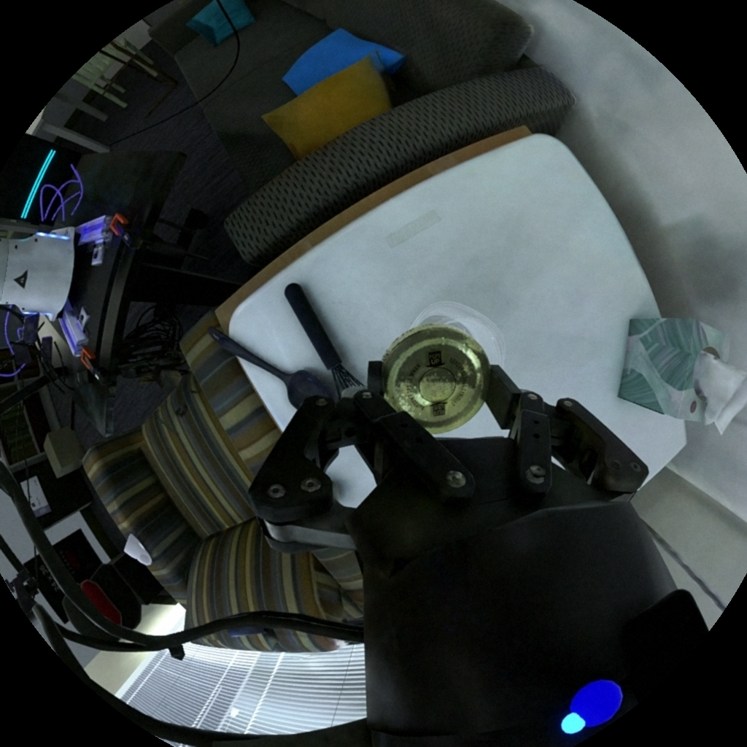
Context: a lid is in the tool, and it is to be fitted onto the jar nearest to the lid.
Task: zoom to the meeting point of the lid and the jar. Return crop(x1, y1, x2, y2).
crop(270, 200, 540, 470)
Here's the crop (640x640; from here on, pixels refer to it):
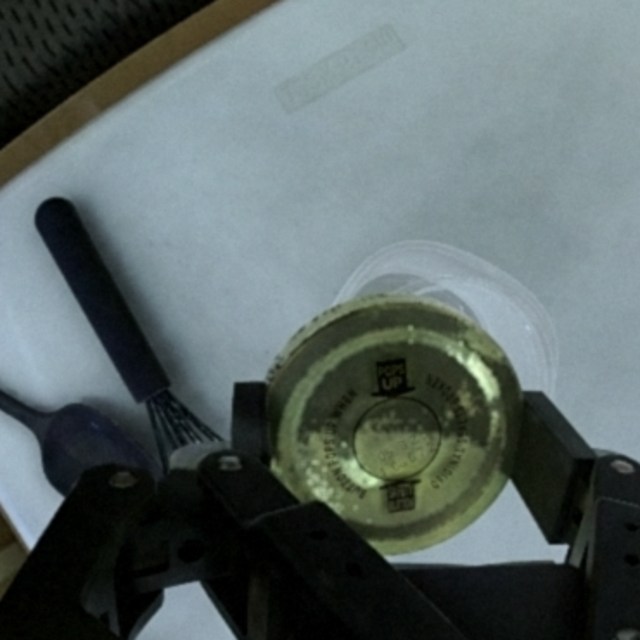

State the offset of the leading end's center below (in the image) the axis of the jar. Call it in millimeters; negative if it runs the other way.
7.3

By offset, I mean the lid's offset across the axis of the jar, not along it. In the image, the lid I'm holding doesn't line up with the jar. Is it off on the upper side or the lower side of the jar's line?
lower

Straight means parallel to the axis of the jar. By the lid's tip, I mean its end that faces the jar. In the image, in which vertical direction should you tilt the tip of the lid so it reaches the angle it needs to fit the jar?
Down

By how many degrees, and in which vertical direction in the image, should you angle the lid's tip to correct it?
13° down

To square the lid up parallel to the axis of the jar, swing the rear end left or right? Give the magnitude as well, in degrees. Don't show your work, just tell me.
Left, 8 deg

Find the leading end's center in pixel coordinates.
(387, 422)

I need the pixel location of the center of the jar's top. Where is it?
(455, 386)

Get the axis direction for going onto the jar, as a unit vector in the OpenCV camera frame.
[0.13, -0.14, 0.98]

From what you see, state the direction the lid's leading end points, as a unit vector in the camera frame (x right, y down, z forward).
[-0.01, -0.37, 0.93]

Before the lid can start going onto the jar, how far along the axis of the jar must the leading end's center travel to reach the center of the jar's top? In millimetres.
Can't tell exactly from nearly end-on: about 10 to 31 mm. A look from the side would help.

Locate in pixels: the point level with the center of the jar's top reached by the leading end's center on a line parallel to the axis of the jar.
(382, 411)

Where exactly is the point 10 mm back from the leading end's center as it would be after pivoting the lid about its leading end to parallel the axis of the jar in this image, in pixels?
(390, 429)

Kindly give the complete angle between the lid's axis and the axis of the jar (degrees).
16 deg
